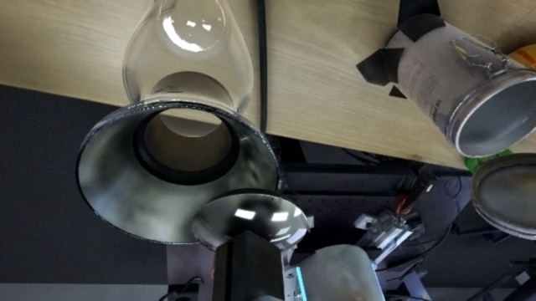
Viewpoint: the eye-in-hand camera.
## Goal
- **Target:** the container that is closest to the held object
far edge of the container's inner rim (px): [191, 242]
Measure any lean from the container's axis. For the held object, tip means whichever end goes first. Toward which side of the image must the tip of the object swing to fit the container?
Left
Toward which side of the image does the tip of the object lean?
Right
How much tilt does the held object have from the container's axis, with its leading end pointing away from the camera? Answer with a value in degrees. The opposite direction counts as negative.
-5
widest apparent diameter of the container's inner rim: 195 px
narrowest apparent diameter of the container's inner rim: 134 px
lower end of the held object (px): [250, 216]
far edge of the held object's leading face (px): [248, 241]
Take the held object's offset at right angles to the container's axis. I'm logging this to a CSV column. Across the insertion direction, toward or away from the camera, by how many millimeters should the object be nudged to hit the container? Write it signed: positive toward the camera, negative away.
15.5
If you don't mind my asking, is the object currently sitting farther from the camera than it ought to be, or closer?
farther
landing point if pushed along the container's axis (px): [249, 207]
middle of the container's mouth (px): [183, 187]
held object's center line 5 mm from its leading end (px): [250, 225]
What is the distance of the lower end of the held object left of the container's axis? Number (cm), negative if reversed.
-2.85
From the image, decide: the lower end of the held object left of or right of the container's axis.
right
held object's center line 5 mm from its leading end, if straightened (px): [251, 225]
